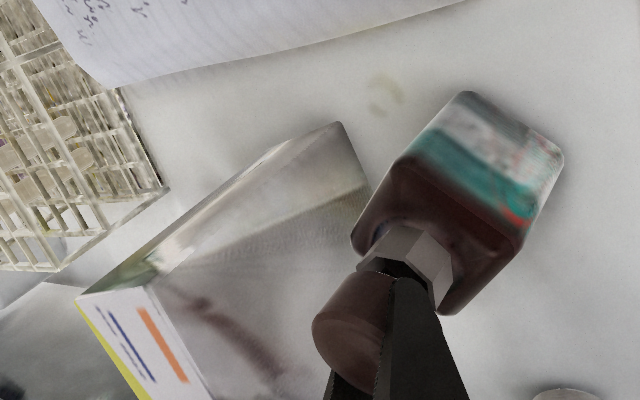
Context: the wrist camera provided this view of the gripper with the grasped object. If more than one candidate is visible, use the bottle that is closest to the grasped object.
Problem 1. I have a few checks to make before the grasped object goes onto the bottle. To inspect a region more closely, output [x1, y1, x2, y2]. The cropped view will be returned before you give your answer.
[270, 210, 460, 400]
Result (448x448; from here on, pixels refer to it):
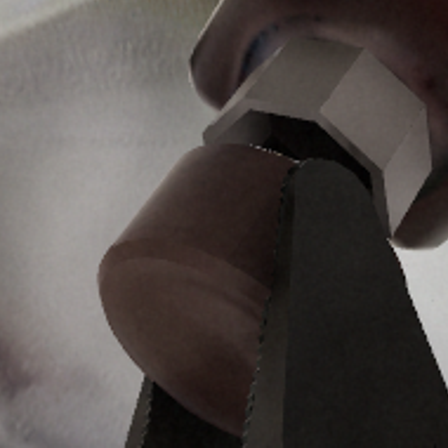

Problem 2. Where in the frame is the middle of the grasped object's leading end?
(284, 241)

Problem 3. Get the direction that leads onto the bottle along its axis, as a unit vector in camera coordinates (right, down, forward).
[0.52, -0.51, 0.69]

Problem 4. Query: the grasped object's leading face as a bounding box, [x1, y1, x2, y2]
[169, 139, 410, 337]

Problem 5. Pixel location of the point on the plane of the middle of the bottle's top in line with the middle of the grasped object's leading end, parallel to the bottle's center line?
(313, 198)

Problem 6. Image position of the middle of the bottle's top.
(294, 183)

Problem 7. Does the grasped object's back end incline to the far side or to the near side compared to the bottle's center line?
far side

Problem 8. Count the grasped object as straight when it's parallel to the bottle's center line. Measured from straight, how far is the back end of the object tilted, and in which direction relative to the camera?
6°, away from the camera

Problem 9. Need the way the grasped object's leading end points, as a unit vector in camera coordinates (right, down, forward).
[0.54, -0.58, 0.62]

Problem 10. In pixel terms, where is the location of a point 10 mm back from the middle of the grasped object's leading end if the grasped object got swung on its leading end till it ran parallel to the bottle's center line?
(239, 308)

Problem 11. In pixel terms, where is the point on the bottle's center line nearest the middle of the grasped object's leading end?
(264, 226)
